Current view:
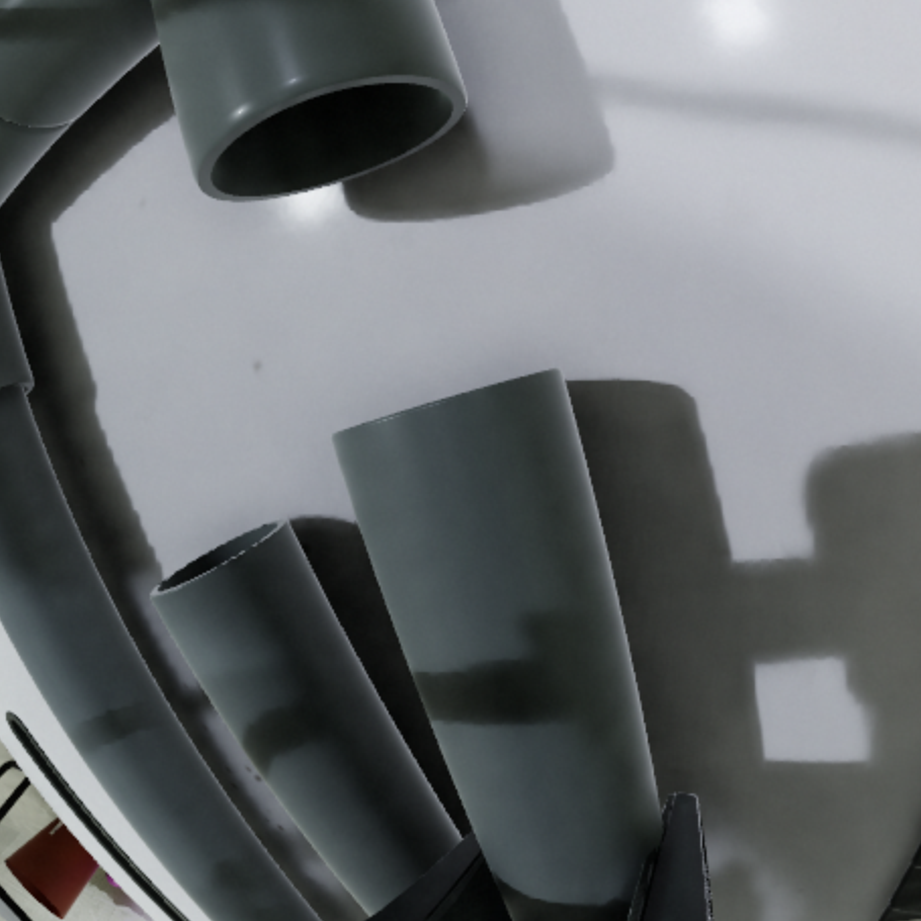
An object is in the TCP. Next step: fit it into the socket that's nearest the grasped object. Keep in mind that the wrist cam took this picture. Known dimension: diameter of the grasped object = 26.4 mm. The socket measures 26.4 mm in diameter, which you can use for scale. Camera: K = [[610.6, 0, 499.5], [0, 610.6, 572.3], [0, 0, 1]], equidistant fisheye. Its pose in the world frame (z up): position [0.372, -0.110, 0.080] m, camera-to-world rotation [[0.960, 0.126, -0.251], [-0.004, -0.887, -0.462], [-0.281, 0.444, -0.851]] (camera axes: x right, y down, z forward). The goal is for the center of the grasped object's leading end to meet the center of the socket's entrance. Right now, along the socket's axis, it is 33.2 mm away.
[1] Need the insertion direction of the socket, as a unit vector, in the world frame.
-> [-0.29, 0.96, 0.00]
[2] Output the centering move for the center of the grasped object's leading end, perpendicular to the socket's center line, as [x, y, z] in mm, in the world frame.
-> [-3.9, -1.2, -1.2]
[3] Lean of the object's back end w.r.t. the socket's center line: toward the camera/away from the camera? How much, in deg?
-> Toward, 5°
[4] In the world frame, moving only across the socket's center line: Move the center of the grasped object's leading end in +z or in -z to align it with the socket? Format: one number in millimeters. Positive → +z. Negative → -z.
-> -1
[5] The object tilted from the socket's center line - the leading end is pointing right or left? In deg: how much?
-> Right, 1°
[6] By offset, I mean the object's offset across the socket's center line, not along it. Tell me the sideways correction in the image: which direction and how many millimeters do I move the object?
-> Left, 3 mm
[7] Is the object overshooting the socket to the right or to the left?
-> right
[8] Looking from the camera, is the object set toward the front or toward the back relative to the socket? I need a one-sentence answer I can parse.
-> It is set toward the front.
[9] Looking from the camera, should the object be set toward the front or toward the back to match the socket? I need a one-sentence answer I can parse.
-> It should be set toward the back.
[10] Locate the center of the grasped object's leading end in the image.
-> x=444, y=398
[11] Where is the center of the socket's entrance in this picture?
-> x=332, y=142
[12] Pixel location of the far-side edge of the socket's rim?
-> x=344, y=175
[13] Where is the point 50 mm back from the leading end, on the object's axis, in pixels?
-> x=553, y=769
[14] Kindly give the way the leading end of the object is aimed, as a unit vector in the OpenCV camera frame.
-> [-0.27, -0.92, -0.30]
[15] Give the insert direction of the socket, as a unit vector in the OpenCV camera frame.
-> [-0.28, -0.88, -0.37]
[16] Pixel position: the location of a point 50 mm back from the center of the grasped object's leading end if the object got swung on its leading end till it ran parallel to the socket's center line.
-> x=556, y=749
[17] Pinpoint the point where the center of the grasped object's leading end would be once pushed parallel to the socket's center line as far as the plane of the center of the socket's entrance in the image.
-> x=357, y=125
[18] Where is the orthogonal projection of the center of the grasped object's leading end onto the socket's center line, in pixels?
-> x=416, y=405
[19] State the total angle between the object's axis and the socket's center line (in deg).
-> 5°
